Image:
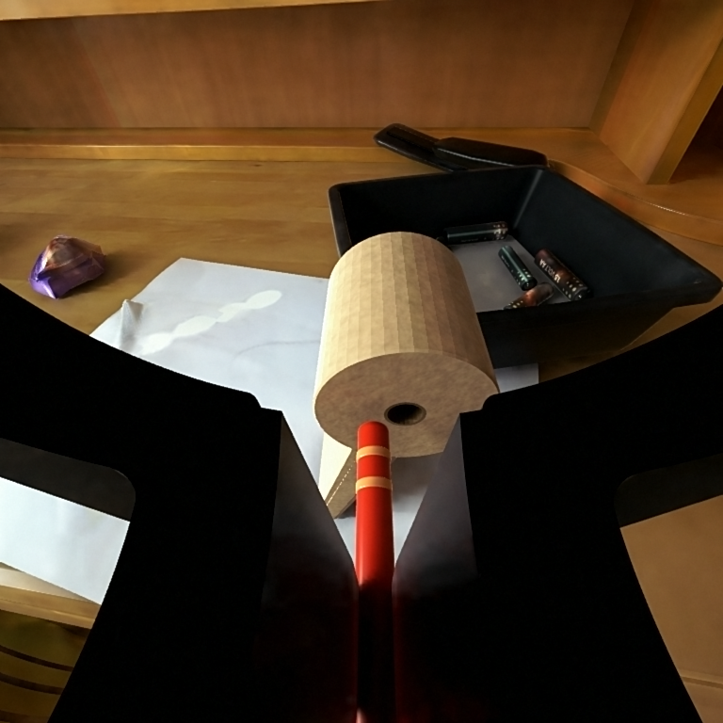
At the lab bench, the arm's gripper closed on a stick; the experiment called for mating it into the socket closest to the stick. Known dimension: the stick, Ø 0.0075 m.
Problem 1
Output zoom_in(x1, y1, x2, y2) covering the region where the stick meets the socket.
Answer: zoom_in(240, 320, 500, 580)
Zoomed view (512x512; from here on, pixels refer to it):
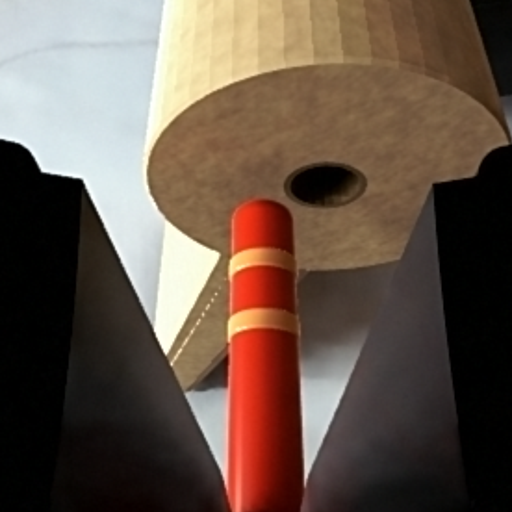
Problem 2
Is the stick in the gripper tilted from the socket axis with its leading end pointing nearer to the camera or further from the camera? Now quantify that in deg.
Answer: nearer, 1°
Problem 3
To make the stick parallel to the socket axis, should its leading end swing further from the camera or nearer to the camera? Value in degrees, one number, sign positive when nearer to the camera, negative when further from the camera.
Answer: -1
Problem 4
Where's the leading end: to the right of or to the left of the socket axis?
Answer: left
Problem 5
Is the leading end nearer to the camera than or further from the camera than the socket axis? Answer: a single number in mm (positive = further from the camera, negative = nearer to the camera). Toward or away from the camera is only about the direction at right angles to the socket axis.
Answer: -4.0
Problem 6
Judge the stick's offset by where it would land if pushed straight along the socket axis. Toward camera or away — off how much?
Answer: 4.0 mm toward the camera.
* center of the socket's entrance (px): (325, 186)
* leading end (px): (262, 210)
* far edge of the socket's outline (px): (324, 205)
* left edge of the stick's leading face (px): (232, 211)
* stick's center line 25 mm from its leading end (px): (265, 438)
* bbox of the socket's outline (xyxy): [289, 165, 360, 205]
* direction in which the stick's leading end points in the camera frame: [0.01, -0.75, 0.66]
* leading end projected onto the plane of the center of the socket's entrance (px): (262, 170)
